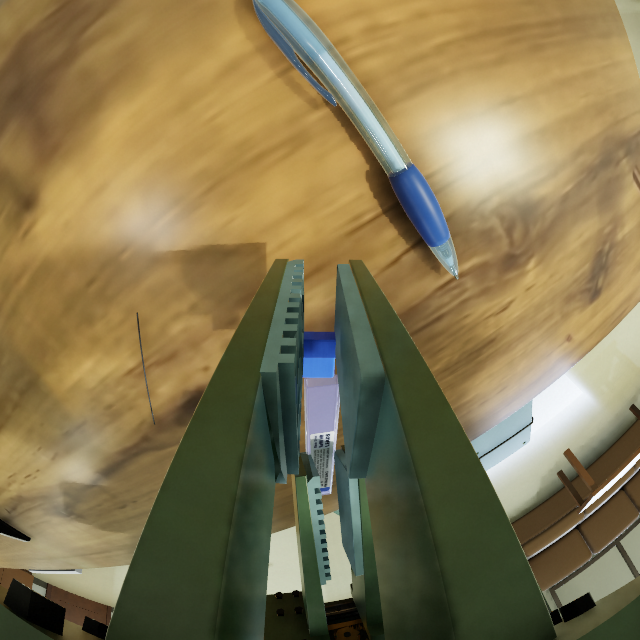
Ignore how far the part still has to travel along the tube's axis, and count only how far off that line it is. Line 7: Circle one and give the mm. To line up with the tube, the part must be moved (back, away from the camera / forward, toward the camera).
Back, away from the camera, 1.7 mm

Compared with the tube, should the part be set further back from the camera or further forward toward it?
Further back

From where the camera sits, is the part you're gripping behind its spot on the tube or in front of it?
In front

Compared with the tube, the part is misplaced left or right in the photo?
Left

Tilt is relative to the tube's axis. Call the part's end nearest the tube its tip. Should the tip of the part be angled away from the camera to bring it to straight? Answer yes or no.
yes

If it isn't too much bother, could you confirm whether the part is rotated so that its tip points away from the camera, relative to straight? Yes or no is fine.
No

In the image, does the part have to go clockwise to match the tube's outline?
No.
